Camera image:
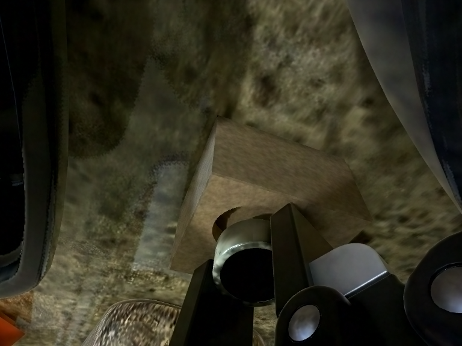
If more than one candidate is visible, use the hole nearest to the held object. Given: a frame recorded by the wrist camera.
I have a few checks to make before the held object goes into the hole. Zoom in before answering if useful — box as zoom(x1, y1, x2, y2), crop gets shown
zoom(160, 170, 320, 330)
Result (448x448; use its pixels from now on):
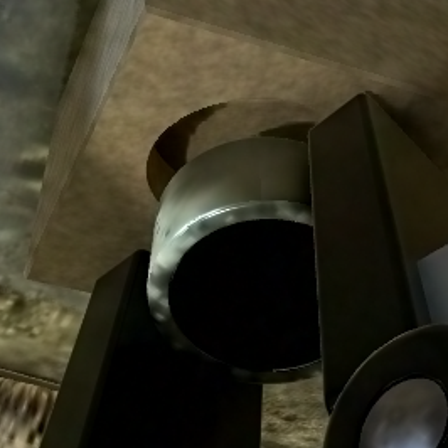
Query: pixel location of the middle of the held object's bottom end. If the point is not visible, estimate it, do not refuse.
[263, 226]
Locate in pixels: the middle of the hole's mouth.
[255, 174]
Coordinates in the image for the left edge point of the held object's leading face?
[155, 230]
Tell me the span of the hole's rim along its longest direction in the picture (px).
221 px
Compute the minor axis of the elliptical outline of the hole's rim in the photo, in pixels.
139 px
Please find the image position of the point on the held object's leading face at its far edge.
[267, 308]
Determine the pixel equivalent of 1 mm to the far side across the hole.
5.6
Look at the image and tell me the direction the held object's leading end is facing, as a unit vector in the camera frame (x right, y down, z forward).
[0.03, -0.41, 0.91]
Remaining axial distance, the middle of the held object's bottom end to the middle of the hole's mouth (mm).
5 mm
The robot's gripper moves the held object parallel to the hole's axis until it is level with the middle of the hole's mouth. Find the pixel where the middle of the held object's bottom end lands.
[261, 192]
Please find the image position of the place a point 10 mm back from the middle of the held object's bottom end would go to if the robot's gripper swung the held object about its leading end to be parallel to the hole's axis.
[267, 311]
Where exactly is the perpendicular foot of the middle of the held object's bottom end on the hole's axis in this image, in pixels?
[257, 208]
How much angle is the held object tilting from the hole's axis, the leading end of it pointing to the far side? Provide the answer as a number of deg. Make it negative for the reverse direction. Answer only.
16
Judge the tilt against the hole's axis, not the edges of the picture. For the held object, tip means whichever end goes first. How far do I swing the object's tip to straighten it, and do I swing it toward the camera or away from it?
16°, toward the camera
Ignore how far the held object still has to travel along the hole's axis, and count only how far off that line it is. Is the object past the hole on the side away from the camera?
Yes
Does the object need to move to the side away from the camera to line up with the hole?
No
